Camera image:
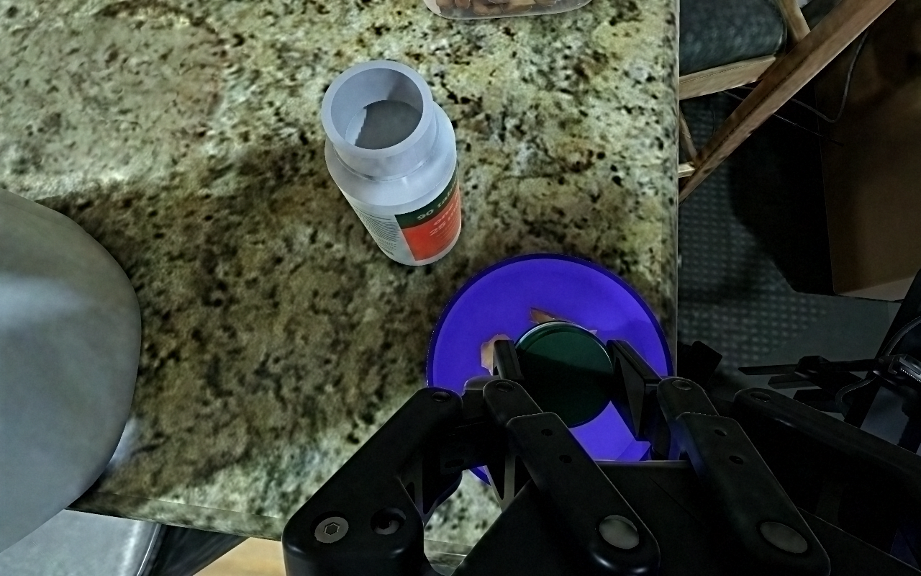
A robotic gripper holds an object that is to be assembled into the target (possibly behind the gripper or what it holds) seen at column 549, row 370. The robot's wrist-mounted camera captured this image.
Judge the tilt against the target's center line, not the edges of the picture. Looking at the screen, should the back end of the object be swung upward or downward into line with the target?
upward
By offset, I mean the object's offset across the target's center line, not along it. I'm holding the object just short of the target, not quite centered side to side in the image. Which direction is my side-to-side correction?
Rightward.
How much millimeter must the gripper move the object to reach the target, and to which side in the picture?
1.8 mm to the right
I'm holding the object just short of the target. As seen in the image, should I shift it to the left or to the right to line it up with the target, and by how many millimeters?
To the right, 1.8 mm
